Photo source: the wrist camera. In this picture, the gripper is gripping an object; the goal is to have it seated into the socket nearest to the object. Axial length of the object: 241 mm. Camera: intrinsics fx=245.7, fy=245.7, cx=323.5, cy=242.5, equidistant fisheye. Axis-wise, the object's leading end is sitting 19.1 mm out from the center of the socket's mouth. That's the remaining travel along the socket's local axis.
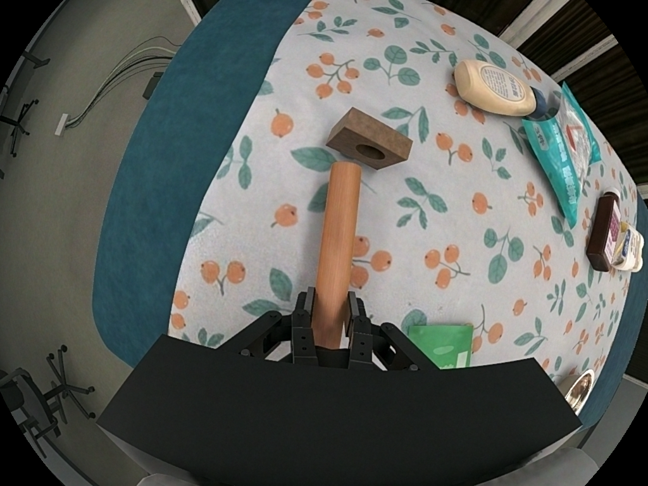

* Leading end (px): [346, 166]
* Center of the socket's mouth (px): [370, 152]
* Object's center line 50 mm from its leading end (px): [340, 223]
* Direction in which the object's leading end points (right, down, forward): [0.12, -0.99, 0.02]
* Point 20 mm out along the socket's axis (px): [363, 172]
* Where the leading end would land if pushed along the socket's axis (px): [353, 147]
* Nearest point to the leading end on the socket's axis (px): [363, 171]

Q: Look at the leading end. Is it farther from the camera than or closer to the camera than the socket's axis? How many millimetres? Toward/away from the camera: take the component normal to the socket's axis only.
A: Unclear from this view: somewhere between 6.0 mm closer and 5.0 mm farther. A closer look or another angle would help.

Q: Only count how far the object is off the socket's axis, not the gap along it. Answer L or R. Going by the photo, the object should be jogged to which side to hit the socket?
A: R

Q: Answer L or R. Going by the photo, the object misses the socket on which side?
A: L

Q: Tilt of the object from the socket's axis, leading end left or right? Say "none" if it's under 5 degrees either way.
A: Left

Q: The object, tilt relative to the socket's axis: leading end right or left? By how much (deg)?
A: Left, 13 degrees

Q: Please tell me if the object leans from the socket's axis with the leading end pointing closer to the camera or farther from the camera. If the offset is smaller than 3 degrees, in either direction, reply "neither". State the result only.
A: neither

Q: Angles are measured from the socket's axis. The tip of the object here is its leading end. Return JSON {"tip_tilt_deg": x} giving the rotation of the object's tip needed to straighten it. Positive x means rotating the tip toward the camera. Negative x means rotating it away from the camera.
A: {"tip_tilt_deg": 2}
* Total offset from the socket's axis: 15.4 mm
